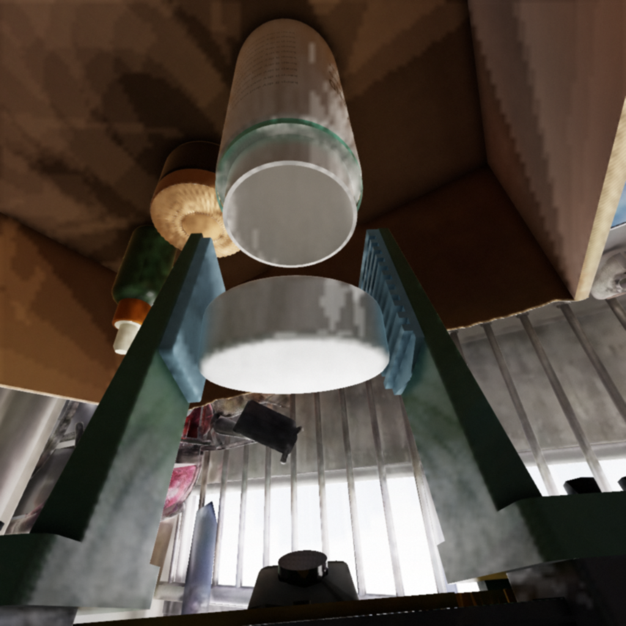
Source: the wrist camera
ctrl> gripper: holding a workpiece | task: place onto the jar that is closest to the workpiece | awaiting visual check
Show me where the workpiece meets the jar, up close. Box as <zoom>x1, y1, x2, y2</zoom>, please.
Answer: <zoom>120, 80, 450, 410</zoom>
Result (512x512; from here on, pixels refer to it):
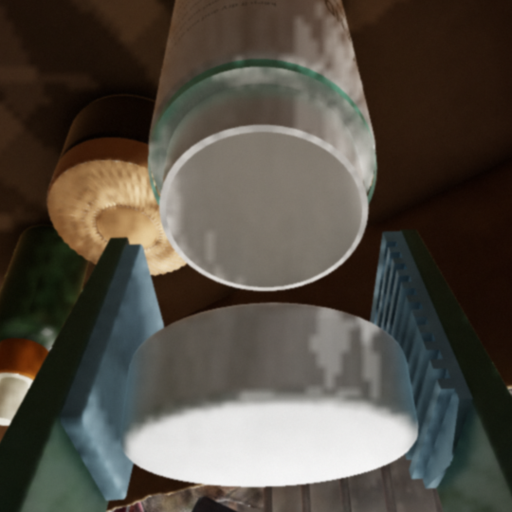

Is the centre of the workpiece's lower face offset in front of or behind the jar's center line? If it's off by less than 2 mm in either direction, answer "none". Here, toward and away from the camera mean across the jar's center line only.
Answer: behind

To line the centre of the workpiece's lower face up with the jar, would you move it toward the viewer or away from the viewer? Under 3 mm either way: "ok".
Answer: toward

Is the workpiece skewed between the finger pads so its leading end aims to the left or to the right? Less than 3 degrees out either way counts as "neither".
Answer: neither

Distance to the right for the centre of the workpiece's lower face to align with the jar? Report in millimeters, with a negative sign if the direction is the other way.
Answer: -0.2

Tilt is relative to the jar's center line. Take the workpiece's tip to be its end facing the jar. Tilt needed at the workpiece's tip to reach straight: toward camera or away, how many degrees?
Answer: Away, 5°

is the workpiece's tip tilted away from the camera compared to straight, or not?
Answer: no

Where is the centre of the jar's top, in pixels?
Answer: (265, 223)

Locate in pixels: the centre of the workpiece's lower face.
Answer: (270, 375)

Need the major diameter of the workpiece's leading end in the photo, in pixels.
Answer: 275 px

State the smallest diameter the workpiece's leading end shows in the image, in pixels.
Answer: 123 px

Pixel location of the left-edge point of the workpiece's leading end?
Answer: (135, 379)

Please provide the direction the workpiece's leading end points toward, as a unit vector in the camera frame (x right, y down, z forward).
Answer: [-0.05, -0.89, 0.46]

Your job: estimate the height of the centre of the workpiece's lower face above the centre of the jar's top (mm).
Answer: 31.6 mm

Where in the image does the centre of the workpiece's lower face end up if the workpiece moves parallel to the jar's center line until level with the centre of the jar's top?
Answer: (267, 254)

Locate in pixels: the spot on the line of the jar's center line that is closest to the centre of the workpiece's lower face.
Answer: (268, 349)

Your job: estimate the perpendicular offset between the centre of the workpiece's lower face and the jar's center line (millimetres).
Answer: 9.0 mm
